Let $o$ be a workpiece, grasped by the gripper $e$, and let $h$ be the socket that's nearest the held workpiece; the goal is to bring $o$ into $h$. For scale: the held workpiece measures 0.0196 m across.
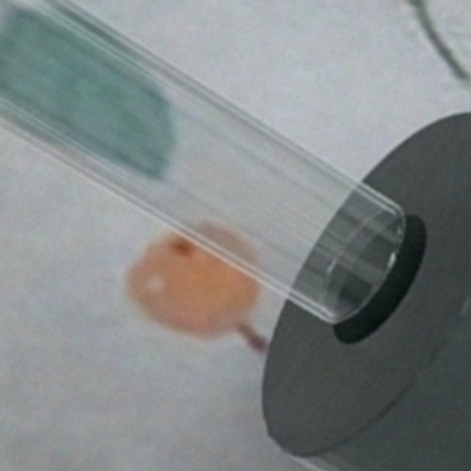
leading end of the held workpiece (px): [363, 263]
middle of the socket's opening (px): [379, 279]
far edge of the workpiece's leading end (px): [341, 250]
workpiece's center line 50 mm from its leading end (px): [68, 84]
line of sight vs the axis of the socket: 66°
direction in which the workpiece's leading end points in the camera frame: [0.76, 0.47, 0.46]
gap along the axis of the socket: 4 mm
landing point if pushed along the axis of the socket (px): [386, 278]
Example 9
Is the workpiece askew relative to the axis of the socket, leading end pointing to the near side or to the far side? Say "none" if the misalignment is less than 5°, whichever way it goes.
none
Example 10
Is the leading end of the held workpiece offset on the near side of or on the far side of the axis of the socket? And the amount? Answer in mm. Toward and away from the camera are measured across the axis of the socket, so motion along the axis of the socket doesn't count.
near side, 2 mm
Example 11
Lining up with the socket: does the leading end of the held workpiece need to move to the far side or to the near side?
far side
